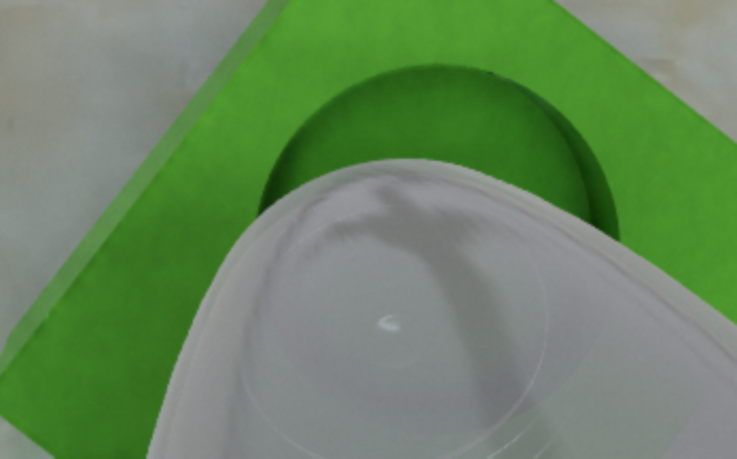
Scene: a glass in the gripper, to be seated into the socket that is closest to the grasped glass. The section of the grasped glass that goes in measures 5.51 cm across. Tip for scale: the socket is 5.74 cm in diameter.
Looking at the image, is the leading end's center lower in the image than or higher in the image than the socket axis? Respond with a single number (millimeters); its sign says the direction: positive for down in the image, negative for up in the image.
2

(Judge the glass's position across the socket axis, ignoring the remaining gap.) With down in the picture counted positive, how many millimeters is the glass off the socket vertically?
2 mm

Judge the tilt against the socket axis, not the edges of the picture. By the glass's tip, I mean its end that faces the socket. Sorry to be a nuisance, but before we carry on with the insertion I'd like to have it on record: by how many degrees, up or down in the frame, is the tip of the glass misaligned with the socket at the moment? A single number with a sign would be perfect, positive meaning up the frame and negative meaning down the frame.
+16°

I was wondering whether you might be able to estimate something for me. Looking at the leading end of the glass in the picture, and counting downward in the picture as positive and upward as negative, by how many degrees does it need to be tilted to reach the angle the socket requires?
+16°

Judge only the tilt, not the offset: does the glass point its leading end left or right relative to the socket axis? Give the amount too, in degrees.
1 deg left
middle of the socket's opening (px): (438, 248)
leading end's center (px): (391, 331)
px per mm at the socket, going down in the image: 6.5
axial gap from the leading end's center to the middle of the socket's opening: 35 mm
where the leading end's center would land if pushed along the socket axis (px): (348, 264)
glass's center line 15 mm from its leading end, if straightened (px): (417, 370)
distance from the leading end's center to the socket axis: 14 mm
